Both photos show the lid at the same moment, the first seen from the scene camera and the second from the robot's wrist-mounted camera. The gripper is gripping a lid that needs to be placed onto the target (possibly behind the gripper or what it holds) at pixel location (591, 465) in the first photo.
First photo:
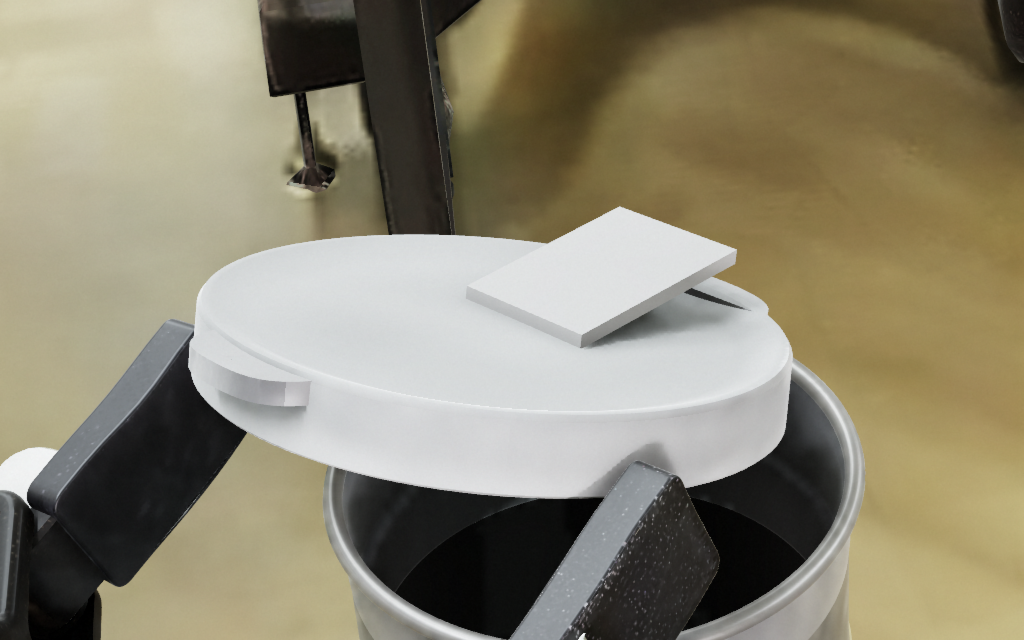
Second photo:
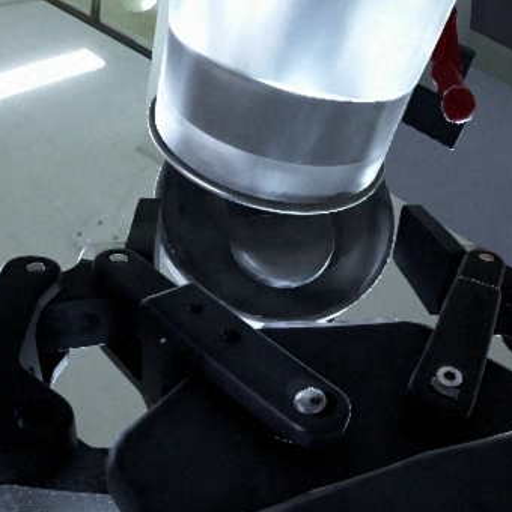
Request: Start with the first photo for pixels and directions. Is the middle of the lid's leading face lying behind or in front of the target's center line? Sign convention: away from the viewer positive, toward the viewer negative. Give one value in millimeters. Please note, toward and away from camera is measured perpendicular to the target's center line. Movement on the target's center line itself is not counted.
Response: -5.2

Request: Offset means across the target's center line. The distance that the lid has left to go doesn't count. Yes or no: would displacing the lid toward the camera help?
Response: No

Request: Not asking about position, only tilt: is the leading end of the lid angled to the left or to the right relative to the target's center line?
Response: left

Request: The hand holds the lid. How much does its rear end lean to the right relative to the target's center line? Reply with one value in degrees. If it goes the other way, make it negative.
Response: 11

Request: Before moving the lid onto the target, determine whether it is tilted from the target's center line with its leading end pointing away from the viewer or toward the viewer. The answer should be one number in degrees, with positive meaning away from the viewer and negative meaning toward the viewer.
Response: -19

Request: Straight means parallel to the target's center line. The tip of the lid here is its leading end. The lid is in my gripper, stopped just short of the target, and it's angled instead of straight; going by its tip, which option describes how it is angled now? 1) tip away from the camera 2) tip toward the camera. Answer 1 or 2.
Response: 2
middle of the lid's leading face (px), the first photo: [488, 396]
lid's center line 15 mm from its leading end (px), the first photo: [498, 298]
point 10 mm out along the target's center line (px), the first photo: [587, 413]
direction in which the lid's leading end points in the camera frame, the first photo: [-0.10, 0.95, 0.29]
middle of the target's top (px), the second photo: [269, 131]
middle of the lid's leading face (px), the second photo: [280, 201]
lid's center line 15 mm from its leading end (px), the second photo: [271, 219]
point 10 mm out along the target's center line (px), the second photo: [262, 154]
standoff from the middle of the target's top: 19.2 mm
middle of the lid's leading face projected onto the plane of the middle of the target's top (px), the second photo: [295, 157]
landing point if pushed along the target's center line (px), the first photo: [499, 495]
